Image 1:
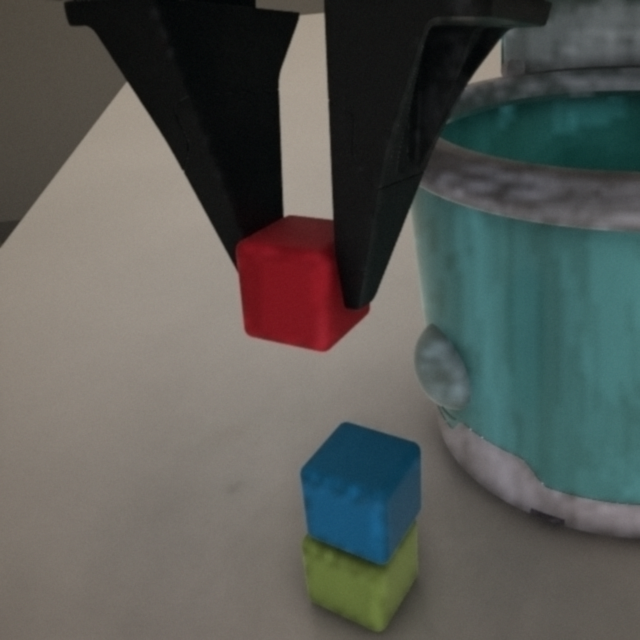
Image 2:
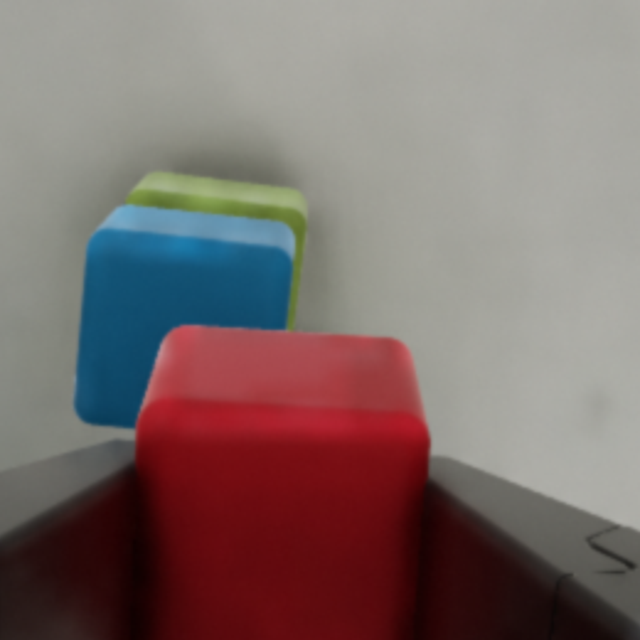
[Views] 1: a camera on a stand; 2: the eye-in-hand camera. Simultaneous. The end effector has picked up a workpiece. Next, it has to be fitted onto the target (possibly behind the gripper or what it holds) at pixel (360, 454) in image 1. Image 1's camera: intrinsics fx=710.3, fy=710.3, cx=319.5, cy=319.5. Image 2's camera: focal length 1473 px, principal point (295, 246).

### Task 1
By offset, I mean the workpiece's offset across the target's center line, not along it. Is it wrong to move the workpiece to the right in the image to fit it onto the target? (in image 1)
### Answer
No

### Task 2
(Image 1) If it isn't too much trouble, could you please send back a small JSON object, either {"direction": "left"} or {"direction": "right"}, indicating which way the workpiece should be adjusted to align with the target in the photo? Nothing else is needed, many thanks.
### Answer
{"direction": "right"}

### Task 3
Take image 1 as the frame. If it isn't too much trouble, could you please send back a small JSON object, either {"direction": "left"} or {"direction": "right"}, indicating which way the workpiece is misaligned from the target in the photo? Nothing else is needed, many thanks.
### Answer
{"direction": "left"}

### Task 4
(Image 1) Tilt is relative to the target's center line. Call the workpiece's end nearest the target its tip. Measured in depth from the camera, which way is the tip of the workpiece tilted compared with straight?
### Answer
Toward the camera

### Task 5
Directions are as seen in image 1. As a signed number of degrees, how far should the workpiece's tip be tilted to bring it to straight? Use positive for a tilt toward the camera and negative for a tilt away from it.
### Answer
-4°

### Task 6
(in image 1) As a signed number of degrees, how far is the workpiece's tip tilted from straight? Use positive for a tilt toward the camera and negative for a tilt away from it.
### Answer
+4°

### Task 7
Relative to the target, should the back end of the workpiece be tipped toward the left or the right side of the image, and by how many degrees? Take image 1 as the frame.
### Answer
Toward the left side, 2 degrees

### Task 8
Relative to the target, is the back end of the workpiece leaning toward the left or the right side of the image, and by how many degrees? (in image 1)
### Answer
Toward the right side, 2 degrees

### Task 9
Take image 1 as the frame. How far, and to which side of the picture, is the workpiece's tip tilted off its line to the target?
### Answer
2° to the left

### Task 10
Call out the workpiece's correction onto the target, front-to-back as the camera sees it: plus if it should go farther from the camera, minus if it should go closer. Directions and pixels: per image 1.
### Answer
-8 mm

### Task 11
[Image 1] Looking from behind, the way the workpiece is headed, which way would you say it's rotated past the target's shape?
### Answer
Counterclockwise.

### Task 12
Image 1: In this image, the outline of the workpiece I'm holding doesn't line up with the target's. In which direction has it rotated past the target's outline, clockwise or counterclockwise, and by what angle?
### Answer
Counterclockwise, 3°.

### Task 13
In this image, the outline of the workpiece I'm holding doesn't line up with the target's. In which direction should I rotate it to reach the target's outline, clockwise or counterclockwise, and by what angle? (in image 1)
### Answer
Clockwise, 3°.
